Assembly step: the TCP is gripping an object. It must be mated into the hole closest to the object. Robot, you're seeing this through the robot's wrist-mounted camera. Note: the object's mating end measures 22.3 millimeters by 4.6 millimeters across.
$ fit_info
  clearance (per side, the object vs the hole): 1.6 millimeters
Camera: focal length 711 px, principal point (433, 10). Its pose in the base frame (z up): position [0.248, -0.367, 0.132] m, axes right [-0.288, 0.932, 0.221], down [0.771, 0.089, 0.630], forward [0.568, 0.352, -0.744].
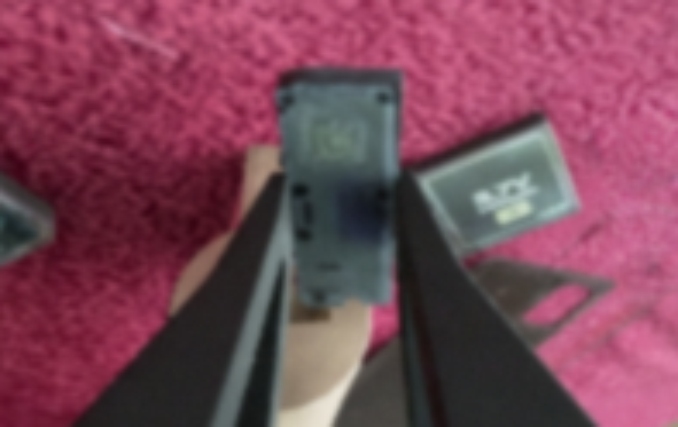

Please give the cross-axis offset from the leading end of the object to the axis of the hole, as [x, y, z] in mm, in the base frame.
[0.0, -14.7, -3.0]
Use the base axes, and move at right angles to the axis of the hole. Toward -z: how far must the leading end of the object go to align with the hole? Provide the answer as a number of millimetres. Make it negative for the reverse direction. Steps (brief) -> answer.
Move to the right ≈ -14.6 mm, along [0.00, 0.92, 0.40]
Move further from the camera ≈ -3.1 mm, along [0.00, 0.40, -0.92]
z: -14.6 × 0.4 + -3.1 × -0.92 = -3.0 mm
Answer: 3.0
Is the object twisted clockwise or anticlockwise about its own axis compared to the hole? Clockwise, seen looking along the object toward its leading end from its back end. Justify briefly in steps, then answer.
Across its leading end, its midline runs from (305, 298) to (386, 301)
Matched to the hole, that would run from (304, 307) to (386, 292)
So it's rolled about 14° clockwise
Answer: clockwise
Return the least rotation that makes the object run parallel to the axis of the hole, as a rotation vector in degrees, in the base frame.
[0, 4, -13]
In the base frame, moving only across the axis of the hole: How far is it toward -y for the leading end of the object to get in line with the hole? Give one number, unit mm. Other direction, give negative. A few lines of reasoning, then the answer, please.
Move to the right ≈ -14.6 mm, along [0.00, 0.92, 0.40]
Move further from the camera ≈ -3.1 mm, along [0.00, 0.40, -0.92]
y: -14.6 × 0.92 + -3.1 × 0.4 = -14.7 mm
Answer: 14.7
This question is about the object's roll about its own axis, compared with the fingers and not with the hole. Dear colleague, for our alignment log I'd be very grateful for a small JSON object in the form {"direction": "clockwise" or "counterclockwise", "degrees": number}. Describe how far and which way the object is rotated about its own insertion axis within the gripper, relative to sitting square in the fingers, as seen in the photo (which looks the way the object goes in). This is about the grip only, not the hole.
{"direction": "clockwise", "degrees": 5}
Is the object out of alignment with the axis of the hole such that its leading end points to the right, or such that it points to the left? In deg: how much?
14° right
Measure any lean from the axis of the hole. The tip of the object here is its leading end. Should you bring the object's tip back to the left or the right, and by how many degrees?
The left, 14°
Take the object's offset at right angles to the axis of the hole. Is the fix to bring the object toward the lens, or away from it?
Toward the lens, 3.1 mm.
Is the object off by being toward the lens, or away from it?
Away from the lens, 3.1 mm.
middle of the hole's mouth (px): (273, 308)
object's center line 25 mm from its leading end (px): (343, 228)
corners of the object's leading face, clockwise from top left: (306, 289), (387, 291), (386, 310), (303, 308)
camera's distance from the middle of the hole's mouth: 17.8 cm
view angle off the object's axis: 33°
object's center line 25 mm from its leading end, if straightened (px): (372, 233)
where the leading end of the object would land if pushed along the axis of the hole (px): (339, 317)
